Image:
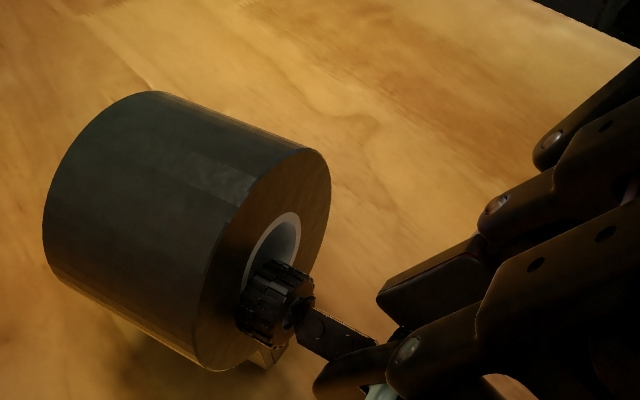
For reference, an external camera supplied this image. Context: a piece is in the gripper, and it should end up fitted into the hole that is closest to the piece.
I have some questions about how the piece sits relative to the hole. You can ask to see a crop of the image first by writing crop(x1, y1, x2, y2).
crop(150, 100, 450, 400)
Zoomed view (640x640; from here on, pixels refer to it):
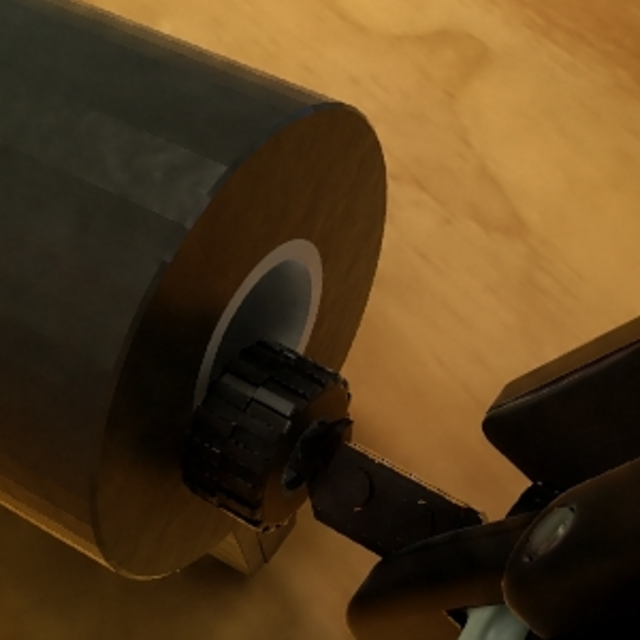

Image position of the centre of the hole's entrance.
(261, 344)

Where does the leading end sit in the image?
(230, 413)

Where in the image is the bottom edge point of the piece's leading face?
(189, 490)

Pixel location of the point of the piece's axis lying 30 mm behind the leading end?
(441, 530)

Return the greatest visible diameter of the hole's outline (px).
187 px

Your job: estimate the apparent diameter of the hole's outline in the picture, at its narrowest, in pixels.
73 px

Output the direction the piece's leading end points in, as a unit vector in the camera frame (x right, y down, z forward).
[-0.84, -0.38, 0.39]

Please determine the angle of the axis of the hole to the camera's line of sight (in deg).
67°

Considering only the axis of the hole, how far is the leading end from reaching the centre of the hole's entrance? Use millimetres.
2.5 mm

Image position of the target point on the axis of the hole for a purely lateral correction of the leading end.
(278, 352)

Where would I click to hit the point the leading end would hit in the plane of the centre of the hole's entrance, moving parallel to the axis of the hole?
(213, 405)

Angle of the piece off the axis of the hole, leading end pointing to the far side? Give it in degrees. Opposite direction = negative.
1

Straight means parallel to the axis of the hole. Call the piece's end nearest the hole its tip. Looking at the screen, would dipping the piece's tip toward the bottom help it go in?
Yes

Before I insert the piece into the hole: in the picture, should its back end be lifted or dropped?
Lifted

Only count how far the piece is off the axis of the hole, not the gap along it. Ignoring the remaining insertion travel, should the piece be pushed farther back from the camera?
Yes.

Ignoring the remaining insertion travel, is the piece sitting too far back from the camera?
No.
